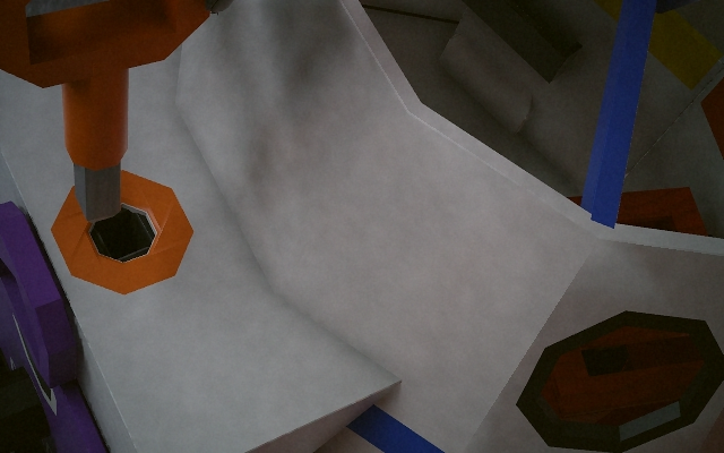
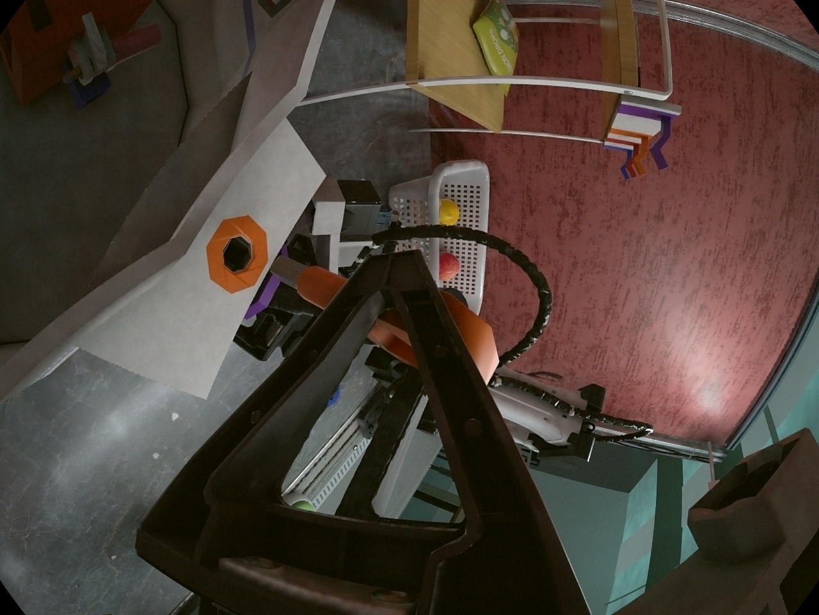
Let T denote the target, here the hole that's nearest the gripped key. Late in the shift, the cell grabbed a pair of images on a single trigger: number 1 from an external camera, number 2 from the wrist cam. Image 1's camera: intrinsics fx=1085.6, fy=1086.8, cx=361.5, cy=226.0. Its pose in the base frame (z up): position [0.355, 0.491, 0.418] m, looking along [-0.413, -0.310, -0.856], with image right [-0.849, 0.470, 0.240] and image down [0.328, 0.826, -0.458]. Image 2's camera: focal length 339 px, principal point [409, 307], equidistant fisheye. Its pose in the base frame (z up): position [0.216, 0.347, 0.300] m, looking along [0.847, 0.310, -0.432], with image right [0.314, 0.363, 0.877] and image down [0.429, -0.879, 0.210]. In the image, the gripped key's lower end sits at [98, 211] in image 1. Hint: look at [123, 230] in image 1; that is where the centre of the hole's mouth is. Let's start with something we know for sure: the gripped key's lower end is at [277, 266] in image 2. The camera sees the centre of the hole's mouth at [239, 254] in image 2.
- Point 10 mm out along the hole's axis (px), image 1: [125, 211]
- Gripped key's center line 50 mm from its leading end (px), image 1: [94, 53]
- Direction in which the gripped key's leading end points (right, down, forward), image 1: [-0.18, 0.60, 0.78]
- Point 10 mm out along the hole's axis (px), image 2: [252, 256]
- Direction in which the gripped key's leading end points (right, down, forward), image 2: [-0.80, -0.34, 0.50]
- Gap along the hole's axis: 18.2 mm
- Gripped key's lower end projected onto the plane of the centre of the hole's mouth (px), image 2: [251, 260]
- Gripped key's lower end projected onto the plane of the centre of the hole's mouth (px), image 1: [95, 246]
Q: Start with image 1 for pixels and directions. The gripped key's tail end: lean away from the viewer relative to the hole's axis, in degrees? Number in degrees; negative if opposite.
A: 9.1
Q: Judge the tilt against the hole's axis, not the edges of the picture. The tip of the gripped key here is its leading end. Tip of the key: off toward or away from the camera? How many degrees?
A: Toward, 9.1°
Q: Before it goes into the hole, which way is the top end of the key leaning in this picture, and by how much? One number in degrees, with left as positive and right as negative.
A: 3.3°
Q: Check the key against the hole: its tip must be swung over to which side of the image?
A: Left
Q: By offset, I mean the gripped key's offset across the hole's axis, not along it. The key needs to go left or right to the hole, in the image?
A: Right
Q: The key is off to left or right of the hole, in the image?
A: Left
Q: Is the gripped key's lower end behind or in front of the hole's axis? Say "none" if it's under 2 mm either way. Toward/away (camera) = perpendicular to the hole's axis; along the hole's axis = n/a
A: In front
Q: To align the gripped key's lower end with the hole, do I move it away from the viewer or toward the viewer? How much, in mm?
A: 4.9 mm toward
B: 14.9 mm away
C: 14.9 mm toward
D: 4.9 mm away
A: D
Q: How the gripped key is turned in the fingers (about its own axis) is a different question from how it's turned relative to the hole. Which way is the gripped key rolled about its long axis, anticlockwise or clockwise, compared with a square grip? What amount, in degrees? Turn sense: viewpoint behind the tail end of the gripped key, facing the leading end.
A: Anticlockwise, 7.1 degrees
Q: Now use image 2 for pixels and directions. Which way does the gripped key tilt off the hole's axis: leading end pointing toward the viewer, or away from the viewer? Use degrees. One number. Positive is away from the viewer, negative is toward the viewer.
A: 4.9
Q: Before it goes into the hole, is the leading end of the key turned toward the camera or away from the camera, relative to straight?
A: away
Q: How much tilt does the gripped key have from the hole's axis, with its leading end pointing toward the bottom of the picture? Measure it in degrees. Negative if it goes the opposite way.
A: -8.3
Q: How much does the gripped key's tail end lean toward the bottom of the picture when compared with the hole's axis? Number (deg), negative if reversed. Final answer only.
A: 8.3
